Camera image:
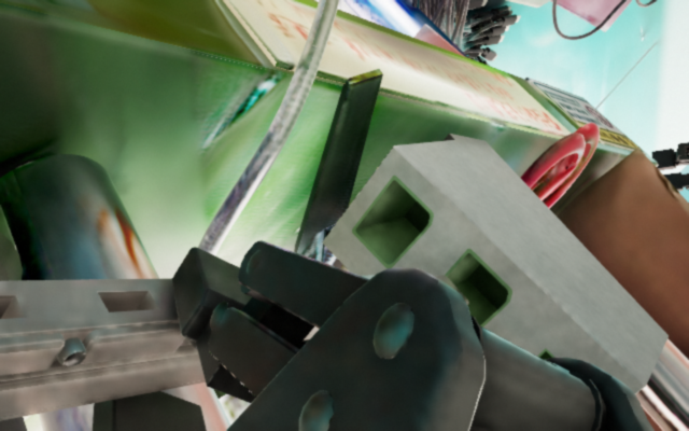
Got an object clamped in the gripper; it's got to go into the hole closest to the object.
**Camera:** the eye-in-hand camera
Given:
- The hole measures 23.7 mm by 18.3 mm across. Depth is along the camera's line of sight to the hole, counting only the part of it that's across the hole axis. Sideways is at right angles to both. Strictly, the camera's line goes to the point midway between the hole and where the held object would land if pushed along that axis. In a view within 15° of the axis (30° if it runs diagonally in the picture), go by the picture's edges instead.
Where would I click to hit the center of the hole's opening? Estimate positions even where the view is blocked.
x=466, y=298
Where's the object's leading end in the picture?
x=439, y=308
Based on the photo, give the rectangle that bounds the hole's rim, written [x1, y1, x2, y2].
[423, 252, 512, 344]
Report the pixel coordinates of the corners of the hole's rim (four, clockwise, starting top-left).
x=468, y=252, x=512, y=294, x=464, y=344, x=423, y=302
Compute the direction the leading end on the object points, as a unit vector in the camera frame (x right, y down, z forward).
[0.56, 0.06, 0.83]
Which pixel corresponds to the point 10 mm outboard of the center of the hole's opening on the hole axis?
x=454, y=306
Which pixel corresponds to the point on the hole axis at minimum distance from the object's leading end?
x=455, y=305
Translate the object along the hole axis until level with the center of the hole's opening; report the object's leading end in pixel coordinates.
x=451, y=301
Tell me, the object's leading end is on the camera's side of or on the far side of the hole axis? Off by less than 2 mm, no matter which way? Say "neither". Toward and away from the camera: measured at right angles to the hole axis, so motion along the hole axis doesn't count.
Far side
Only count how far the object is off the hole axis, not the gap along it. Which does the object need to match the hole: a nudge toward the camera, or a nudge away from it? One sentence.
It needs a nudge toward the camera.
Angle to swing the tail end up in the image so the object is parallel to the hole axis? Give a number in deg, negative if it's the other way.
-11
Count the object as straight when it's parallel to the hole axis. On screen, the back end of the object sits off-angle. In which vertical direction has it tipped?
Up
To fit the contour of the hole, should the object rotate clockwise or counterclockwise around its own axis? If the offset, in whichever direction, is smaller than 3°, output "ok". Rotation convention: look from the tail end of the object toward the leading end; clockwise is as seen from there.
ok
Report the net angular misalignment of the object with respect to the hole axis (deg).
11°
